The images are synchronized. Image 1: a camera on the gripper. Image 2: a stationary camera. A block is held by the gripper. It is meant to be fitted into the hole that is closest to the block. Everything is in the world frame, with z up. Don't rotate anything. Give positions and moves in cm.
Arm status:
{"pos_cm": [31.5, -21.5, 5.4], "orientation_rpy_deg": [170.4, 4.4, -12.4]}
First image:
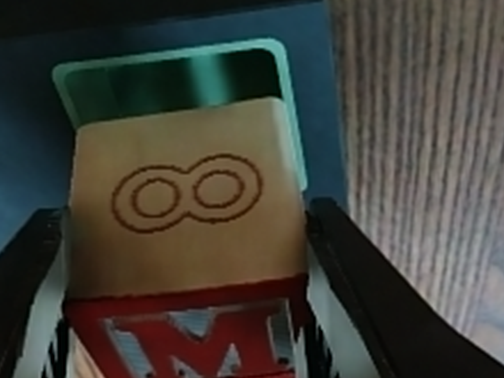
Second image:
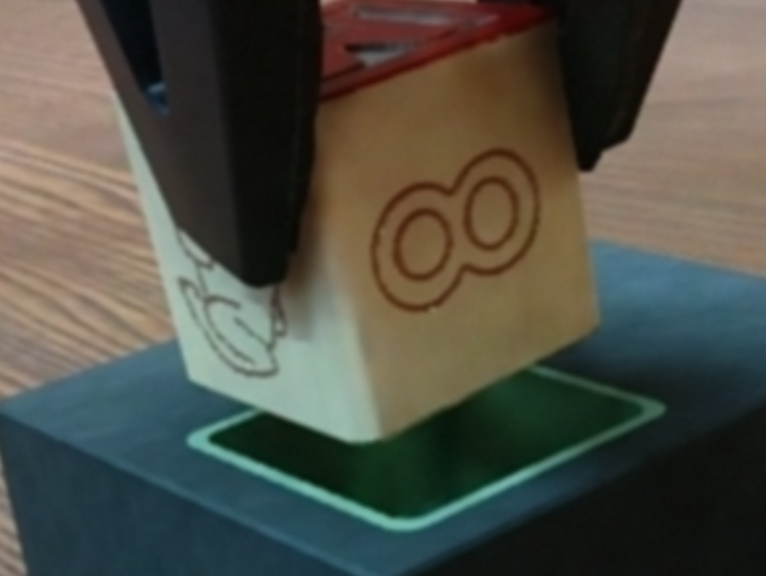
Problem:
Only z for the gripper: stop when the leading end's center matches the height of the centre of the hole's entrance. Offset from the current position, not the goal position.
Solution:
[0.0, 0.0, -0.7]
